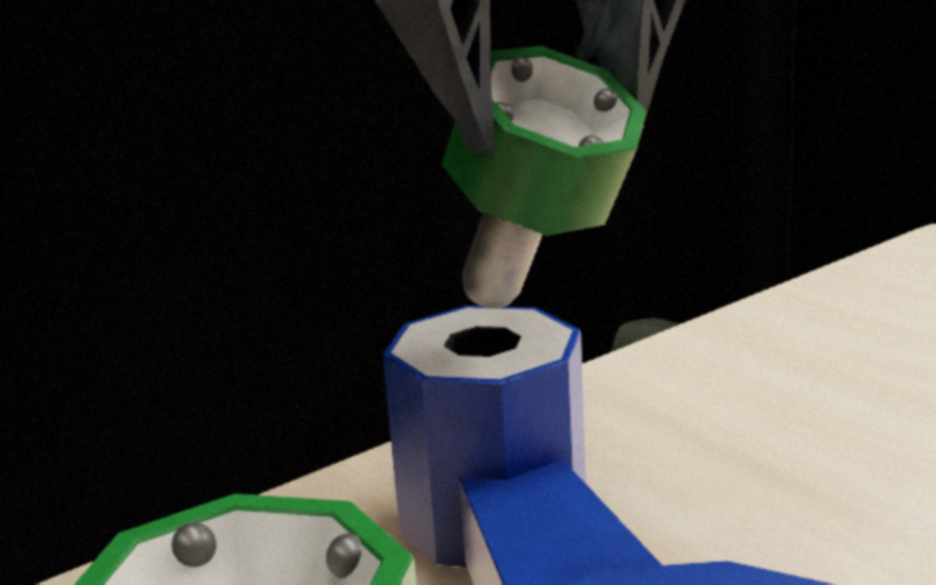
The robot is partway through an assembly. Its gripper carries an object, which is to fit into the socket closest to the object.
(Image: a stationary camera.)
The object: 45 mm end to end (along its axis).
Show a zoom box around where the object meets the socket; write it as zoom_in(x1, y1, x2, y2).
zoom_in(270, 30, 630, 390)
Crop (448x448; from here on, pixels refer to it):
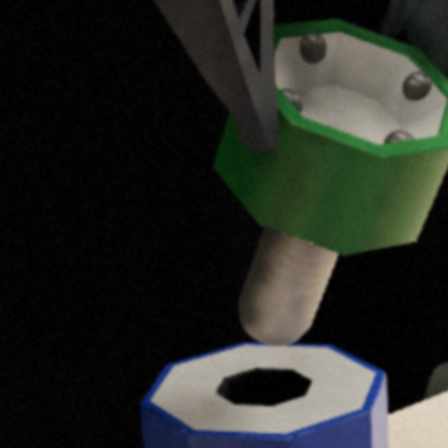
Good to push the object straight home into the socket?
No. Tilt the object's upper end 18 degrees left and 21 degrees away from the camera, pivoting on its lower end. Shift the object 1.5 mm left and 1.7 mm away from the camera. Then push it straight in.
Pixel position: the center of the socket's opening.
(264, 386)
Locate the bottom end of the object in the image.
(270, 325)
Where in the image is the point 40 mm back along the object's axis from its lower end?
(347, 113)
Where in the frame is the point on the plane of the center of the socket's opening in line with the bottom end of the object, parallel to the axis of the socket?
(274, 390)
